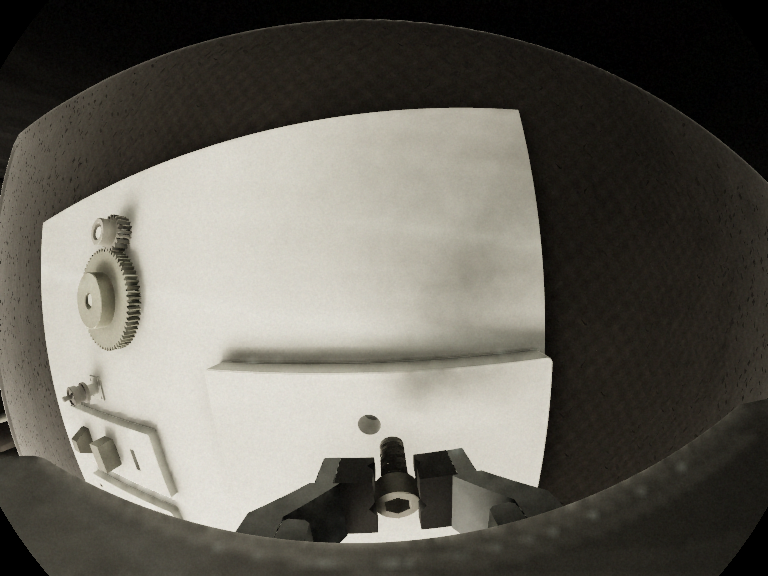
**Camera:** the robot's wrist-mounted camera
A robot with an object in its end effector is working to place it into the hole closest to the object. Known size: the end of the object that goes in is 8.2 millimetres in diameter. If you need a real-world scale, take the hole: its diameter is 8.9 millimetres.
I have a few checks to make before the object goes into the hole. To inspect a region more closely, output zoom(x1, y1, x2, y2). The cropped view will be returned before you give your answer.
zoom(340, 380, 470, 510)
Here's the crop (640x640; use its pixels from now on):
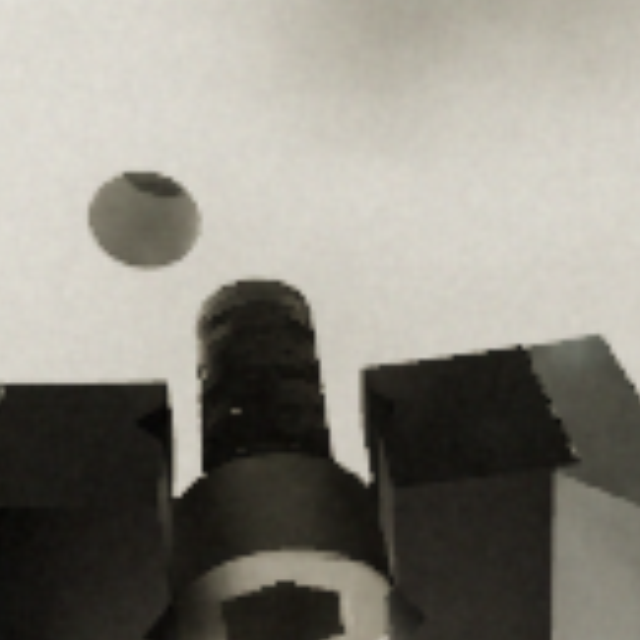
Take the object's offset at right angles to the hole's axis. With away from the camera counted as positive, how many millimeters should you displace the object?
2.4 mm
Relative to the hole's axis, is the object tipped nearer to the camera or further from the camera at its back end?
further
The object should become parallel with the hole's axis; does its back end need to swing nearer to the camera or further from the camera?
nearer
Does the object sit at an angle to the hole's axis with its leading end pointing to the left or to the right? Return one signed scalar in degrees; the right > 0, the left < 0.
-8
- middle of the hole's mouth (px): (144, 220)
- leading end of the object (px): (253, 316)
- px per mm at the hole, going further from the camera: 10.6
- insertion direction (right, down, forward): [0.08, -0.02, 1.00]
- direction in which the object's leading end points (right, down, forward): [-0.04, -0.18, 0.98]
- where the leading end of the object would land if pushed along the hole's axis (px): (264, 217)
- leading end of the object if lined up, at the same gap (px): (116, 319)
